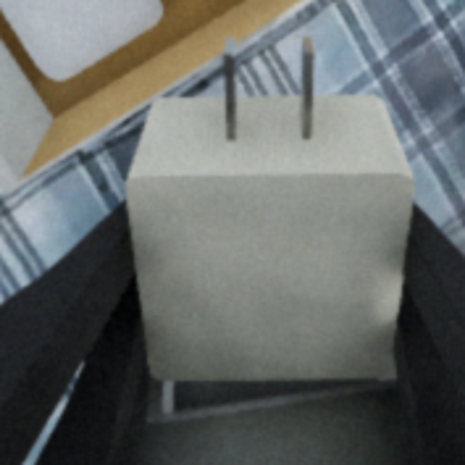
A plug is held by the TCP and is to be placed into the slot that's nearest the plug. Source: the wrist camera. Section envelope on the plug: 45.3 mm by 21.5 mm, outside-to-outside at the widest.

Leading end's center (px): [269, 325]
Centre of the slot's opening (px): [279, 333]
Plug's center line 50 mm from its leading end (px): [268, 125]
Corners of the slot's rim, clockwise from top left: [167, 296], [369, 271], [409, 376], [161, 414]
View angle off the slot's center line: 36°
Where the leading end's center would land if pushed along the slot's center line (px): [269, 335]
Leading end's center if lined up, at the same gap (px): [279, 323]
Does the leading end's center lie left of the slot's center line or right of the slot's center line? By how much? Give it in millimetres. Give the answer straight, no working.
Left, 2.0 mm
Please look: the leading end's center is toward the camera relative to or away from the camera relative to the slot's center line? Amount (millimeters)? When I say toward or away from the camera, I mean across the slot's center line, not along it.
Toward, 0.5 mm
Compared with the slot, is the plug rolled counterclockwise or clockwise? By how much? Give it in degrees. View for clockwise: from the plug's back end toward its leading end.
Clockwise, 7°
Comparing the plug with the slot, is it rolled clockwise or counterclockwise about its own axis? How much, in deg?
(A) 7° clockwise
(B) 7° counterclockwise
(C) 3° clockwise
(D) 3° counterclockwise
A
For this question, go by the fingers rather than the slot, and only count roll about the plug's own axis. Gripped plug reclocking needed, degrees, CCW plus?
-3°
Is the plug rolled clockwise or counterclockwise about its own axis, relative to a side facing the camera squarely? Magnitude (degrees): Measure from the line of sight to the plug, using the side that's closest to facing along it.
Counterclockwise, 1°
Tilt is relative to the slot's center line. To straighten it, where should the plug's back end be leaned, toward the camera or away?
It should be leaned away from the camera.
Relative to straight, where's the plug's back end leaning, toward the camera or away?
It's leaning toward the camera.
